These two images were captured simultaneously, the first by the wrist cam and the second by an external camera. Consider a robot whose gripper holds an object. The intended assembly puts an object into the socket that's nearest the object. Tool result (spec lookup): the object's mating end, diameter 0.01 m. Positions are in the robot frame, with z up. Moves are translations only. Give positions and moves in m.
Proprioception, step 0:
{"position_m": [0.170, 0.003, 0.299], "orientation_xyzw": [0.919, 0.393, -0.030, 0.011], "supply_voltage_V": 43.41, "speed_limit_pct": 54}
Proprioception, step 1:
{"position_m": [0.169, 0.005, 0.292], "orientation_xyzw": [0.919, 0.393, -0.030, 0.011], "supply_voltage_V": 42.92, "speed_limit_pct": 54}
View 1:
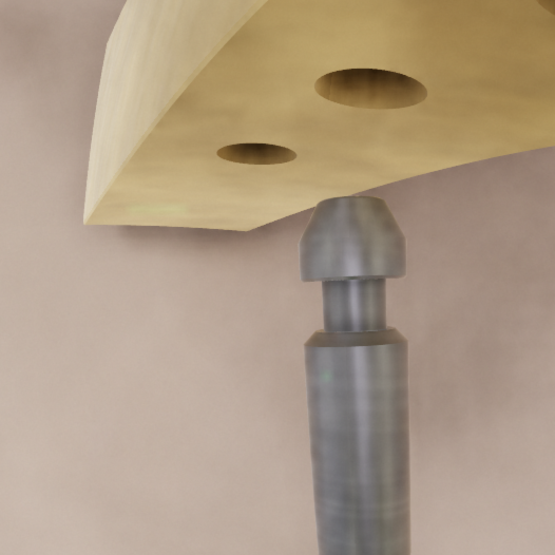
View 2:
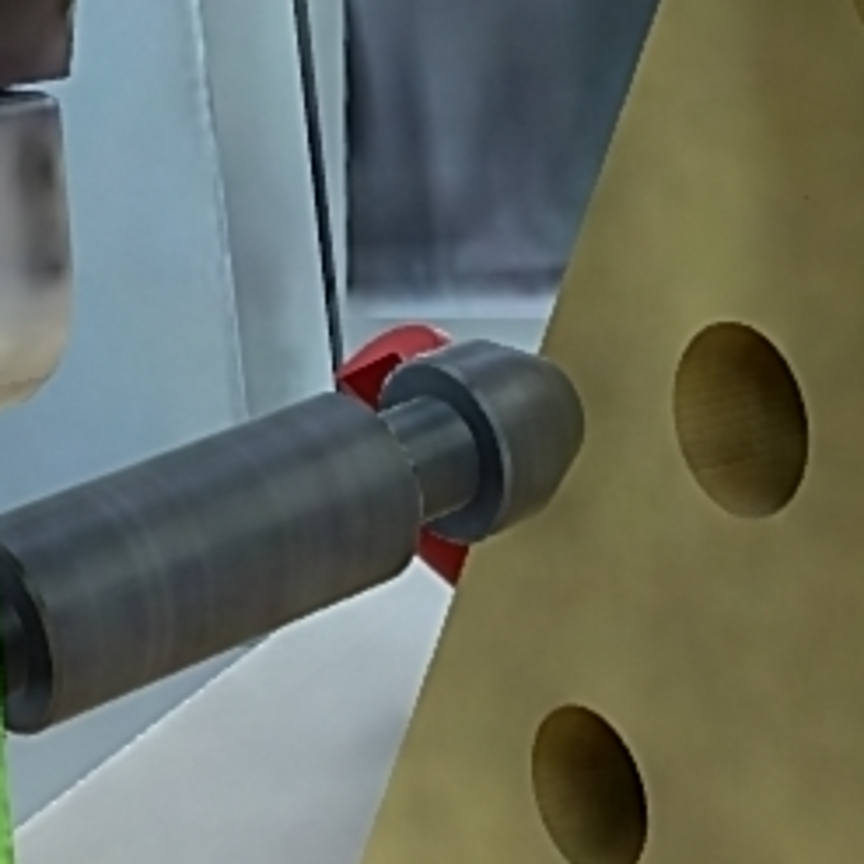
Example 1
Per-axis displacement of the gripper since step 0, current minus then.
[-0.001, 0.002, -0.007]
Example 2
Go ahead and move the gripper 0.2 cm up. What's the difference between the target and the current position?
[0.000, 0.000, 0.002]
